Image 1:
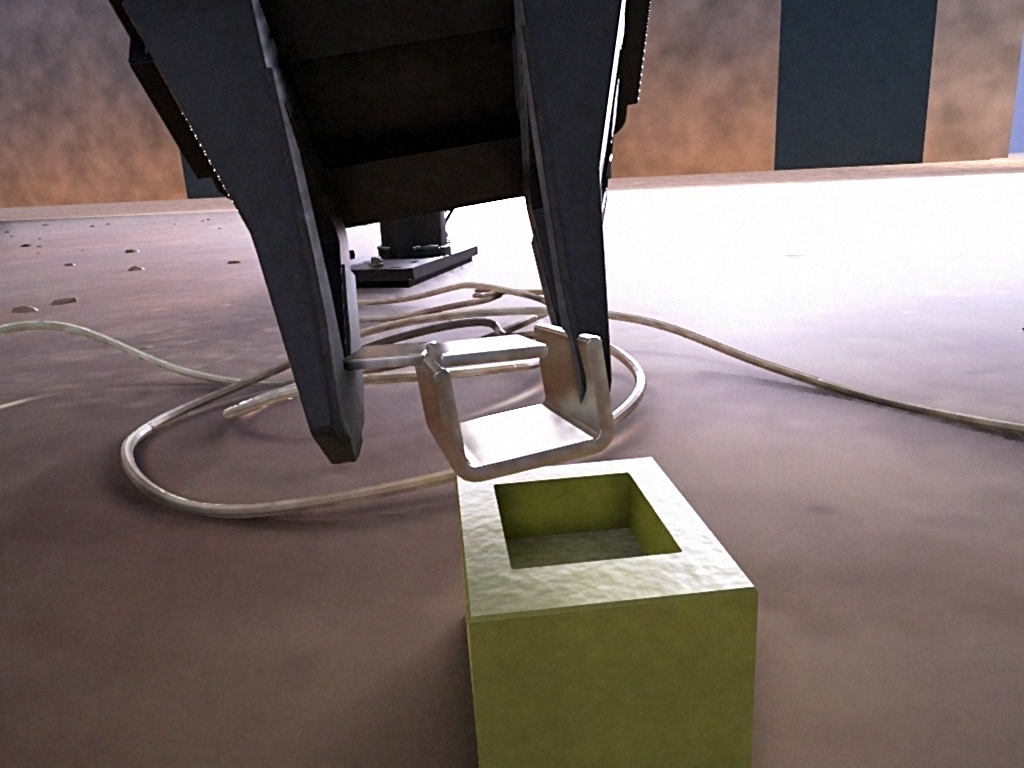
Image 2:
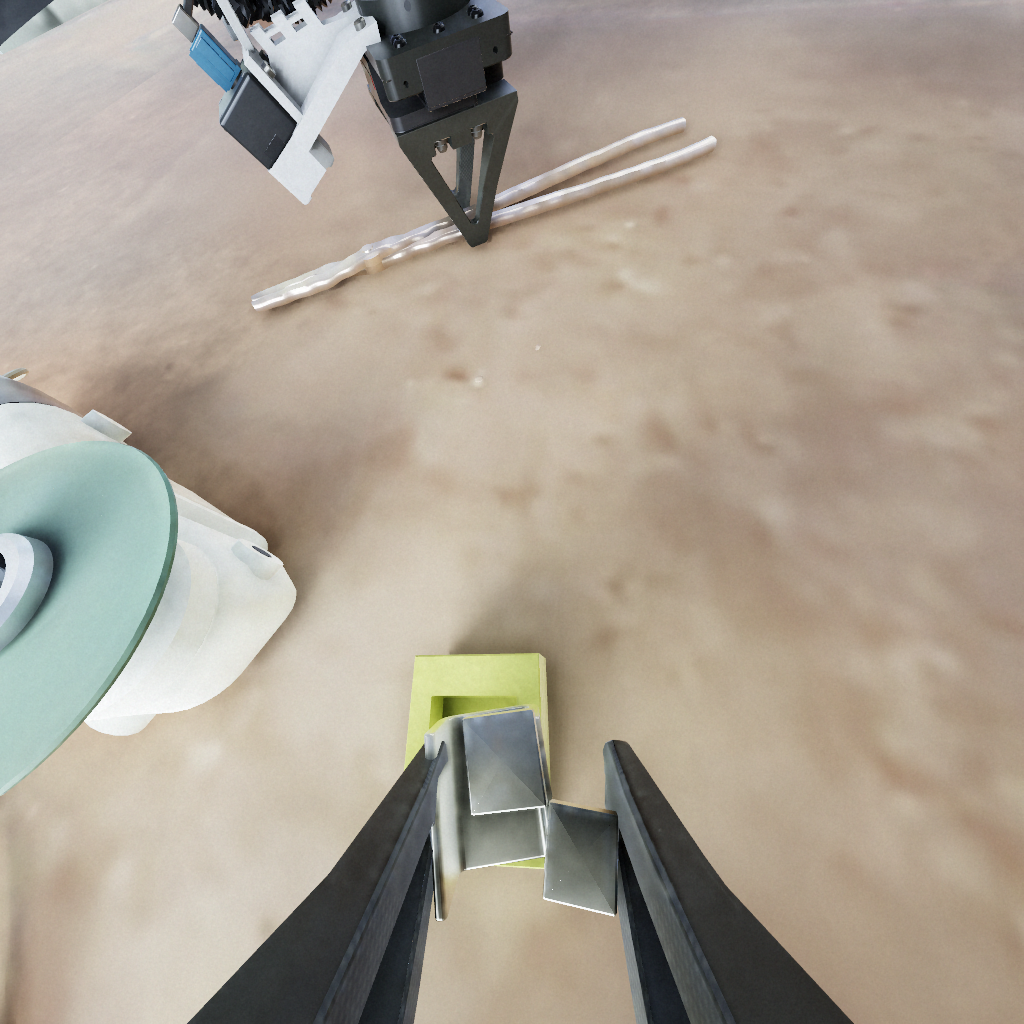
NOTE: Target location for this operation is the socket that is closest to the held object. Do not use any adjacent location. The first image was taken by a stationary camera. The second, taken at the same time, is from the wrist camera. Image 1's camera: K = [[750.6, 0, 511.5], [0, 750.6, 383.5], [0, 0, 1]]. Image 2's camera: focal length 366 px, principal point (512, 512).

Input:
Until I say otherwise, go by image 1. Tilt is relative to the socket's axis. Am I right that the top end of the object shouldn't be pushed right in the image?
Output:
No
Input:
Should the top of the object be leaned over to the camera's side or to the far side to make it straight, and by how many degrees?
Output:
To the camera's side, 5 degrees.
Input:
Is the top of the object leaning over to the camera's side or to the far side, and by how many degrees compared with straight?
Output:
To the far side, 5 degrees.
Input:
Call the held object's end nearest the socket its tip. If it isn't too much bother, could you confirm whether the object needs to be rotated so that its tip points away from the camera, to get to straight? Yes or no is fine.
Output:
Yes
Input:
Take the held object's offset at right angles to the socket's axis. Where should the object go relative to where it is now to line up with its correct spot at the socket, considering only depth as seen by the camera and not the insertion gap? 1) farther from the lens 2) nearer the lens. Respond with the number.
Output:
2
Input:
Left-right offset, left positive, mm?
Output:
10.3 mm
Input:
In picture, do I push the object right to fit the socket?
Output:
Yes
